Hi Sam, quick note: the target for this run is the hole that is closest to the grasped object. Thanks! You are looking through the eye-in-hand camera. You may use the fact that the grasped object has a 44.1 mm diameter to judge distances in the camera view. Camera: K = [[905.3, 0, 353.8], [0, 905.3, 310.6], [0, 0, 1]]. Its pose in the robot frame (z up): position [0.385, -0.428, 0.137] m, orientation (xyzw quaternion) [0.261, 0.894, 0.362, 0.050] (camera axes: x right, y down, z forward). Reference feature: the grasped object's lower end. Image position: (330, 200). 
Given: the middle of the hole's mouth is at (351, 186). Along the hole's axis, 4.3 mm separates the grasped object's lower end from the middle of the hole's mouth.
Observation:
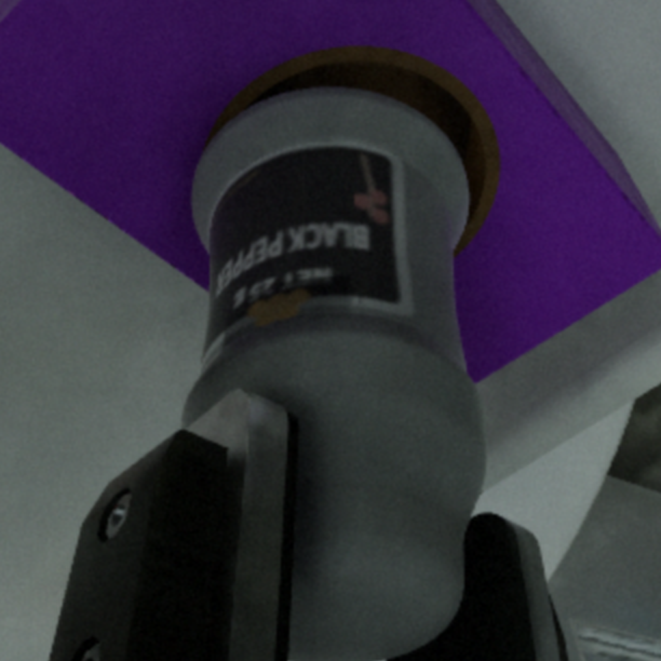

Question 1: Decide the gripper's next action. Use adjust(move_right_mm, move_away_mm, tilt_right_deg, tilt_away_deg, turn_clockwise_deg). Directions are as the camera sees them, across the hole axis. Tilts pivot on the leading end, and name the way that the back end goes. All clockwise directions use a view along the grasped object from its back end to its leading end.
adjust(3.7, 1.0, 5, -4, 0)

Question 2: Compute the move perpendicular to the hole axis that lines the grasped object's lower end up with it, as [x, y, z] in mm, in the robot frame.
[-3.0, 2.4, 0.0]

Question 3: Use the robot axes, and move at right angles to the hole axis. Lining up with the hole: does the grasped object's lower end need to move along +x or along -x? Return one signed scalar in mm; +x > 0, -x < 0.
-3

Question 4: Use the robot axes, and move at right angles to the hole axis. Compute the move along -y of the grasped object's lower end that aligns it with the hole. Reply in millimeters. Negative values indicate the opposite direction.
-2

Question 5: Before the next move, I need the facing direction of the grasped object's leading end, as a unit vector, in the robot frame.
[-0.11, -0.04, -0.99]

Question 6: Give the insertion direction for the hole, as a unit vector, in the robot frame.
[0.00, 0.00, -1.00]

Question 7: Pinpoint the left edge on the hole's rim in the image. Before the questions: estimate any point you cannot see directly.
(217, 207)

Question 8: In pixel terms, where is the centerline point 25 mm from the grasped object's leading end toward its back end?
(332, 314)

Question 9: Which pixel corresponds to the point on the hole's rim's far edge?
(365, 287)

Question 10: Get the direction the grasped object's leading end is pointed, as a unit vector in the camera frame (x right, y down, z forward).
[-0.03, -0.74, 0.68]

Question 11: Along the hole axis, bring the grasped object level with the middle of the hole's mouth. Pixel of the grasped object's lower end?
(328, 185)

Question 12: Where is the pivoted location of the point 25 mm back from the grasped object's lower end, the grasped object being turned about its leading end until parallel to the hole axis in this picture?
(345, 303)
